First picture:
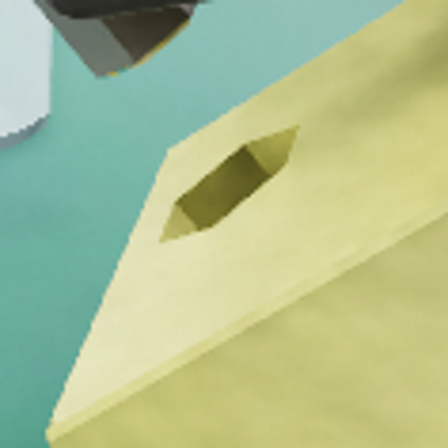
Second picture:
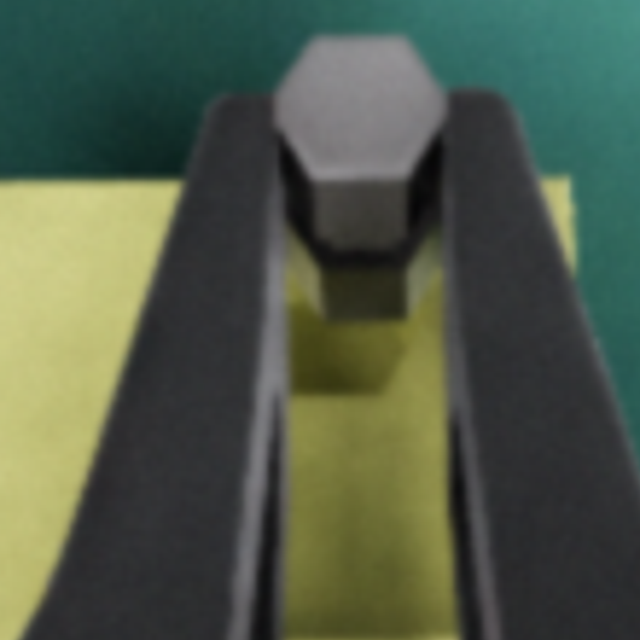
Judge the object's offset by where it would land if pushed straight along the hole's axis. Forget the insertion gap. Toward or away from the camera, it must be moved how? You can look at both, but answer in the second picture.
Away from the camera

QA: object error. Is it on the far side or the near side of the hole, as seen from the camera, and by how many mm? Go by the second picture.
Near side, 1.7 mm

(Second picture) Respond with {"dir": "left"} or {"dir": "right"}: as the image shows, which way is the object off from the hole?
{"dir": "right"}
